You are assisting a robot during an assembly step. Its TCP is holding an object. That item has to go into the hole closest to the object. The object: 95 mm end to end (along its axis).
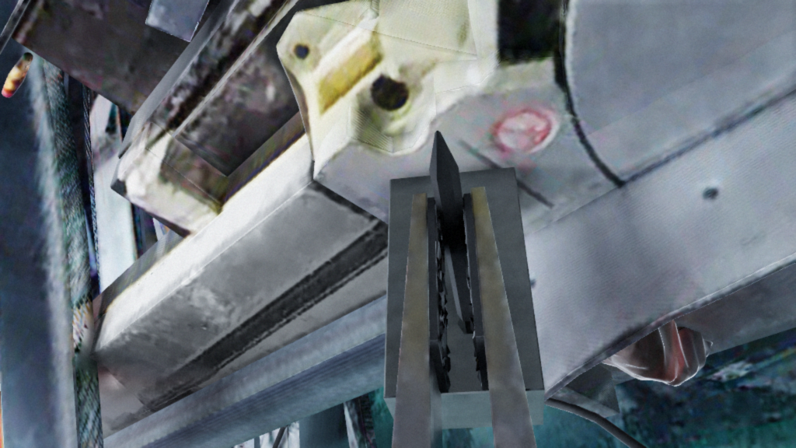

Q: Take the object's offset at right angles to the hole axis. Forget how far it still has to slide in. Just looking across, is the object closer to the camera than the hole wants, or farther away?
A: farther away

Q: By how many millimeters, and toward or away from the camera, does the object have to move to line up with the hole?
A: 3.4 mm toward the camera.
